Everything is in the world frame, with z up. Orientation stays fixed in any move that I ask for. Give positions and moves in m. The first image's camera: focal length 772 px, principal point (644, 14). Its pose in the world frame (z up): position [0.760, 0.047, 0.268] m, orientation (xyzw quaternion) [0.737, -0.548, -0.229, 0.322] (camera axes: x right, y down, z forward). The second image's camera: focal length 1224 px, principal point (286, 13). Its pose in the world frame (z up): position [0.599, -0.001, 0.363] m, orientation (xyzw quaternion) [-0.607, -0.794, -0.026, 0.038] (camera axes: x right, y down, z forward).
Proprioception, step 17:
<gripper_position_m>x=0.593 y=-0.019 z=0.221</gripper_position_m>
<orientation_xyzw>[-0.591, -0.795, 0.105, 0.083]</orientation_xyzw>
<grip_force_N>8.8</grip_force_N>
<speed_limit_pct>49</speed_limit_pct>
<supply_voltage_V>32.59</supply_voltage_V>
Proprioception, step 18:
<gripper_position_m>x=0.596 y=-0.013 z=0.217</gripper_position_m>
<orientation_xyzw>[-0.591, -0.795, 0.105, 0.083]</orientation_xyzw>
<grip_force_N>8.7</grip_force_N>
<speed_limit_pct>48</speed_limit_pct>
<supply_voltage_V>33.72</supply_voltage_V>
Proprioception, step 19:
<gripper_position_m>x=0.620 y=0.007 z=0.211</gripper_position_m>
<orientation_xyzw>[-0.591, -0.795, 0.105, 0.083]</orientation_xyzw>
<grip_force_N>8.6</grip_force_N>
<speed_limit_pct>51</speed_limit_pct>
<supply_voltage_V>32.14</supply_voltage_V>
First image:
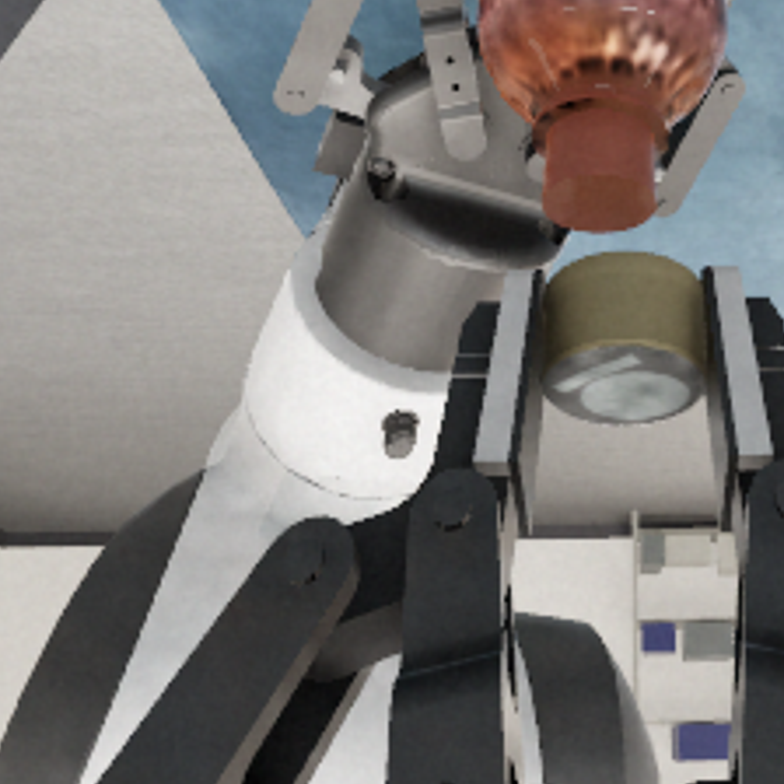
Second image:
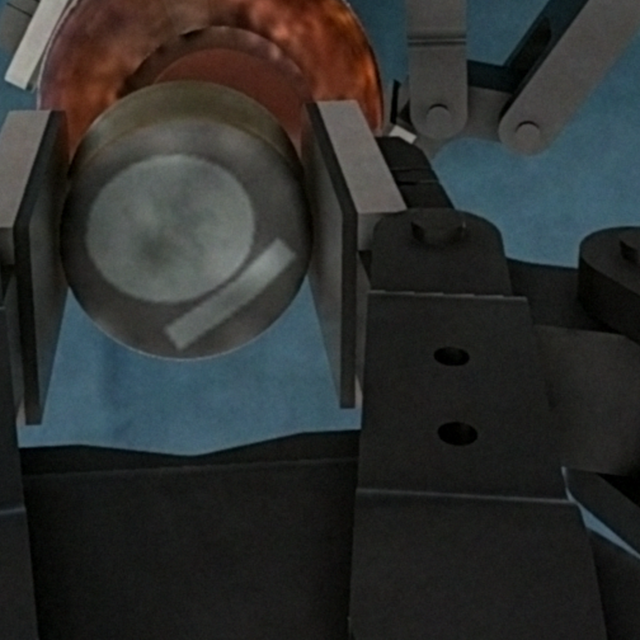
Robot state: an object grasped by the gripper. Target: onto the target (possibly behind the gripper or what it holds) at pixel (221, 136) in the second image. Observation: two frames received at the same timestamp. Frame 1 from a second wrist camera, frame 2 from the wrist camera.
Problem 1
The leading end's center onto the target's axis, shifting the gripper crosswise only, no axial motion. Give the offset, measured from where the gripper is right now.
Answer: x=-0.007 y=0.004 z=0.000

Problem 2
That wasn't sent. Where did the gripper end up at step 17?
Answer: x=0.593 y=-0.019 z=0.221
